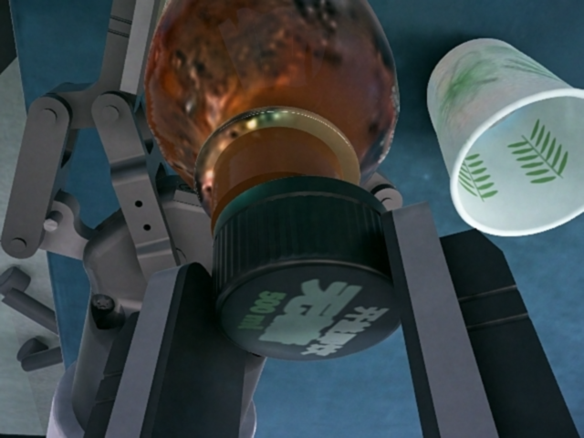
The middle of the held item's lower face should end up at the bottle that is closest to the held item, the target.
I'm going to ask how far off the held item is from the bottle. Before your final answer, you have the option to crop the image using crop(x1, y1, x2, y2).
crop(190, 78, 550, 438)
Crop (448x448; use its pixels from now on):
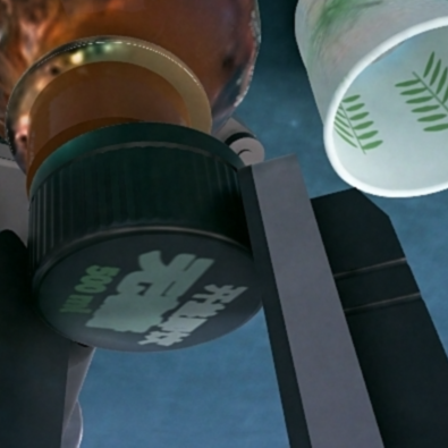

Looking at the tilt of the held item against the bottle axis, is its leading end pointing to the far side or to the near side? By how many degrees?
Near side, 9°

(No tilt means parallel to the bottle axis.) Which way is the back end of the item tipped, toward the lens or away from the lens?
Away from the lens

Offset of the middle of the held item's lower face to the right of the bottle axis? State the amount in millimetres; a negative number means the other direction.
+4

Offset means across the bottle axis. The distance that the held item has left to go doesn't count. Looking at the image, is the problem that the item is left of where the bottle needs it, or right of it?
It's right of it.

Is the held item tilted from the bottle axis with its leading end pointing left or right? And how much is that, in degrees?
Right, 1°
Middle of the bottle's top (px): [114, 190]
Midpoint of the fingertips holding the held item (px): [143, 283]
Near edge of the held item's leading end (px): [138, 120]
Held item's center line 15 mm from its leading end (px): [146, 294]
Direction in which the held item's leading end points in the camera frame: [-0.03, -0.75, 0.66]
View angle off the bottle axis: 40°
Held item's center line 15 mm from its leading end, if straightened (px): [147, 281]
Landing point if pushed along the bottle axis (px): [140, 186]
